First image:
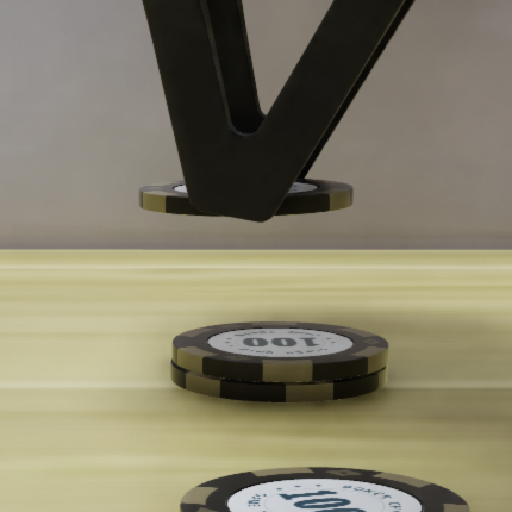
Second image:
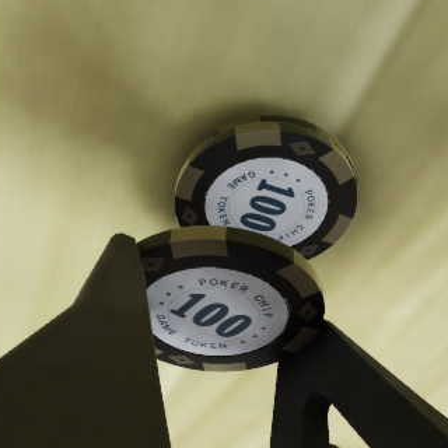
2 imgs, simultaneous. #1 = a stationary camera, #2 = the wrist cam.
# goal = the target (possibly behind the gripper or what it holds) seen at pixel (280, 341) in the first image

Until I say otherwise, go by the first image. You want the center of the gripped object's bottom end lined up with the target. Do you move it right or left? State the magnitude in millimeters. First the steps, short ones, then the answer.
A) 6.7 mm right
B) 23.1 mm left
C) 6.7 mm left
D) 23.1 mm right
Leading end at (245, 204), target at (280, 341)
Gap along the axis ≈ 24.3 mm
Pushed straight on, it lands at (244, 331)
Its miss has a component of 35.7 px left
Scale that way ≈ 5.33 px/mm
Offset = 35.7 / 5.33 = 6.7 mm
So: A
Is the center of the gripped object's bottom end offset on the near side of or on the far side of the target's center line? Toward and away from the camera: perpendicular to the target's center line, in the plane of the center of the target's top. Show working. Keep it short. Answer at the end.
The first image: leading end at (245, 204), target at (280, 341)
The second image: leading end at (214, 303), target at (266, 208)
Let g be the gap along the axis, d the offset away from the first image's camera, and s the offset to the right in the first image
s ≈ -6.7 mm
In the first image it looks 25.6 mm out along the axis: 0.98 g + 0.2 d = 25.6
In the second image it looks -11.0 mm across the axis (right is positive): -0.85 d + 0.53 s = -11.0
Solving: g = 24.3 mm, d = 8.8 mm
So: far side
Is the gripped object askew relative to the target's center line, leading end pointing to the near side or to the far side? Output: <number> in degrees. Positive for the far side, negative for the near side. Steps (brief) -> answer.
If it were straight, the gripped object would be seen about 82° from end-on
It's seen about 84° from end-on
Its tail end leans 84 - 82 = 2° to the far side, so its leading end points to the near side
So: -2
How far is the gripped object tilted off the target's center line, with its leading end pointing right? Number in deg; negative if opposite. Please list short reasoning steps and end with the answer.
Leading end at (245, 204)
10 mm back along its center line: (245, 151)
If it were straight, that would be at (246, 151)
The difference has a component of 1.0 px left
At about 5.36 px/mm, that's 1.0 / 5.36 = 0.2 mm
Its tail end leans asin(0.2 / 10) = 1° that way, so its leading end points right
So: 1
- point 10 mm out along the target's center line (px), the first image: (280, 288)
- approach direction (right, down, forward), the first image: [0.00, 0.98, 0.20]
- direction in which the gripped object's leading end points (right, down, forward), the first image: [0.01, 0.98, 0.17]
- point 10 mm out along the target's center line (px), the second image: (269, 240)
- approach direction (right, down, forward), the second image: [0.00, -0.58, 0.82]
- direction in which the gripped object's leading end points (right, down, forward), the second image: [0.04, -0.58, 0.81]
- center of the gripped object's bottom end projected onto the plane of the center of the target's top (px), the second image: (217, 216)
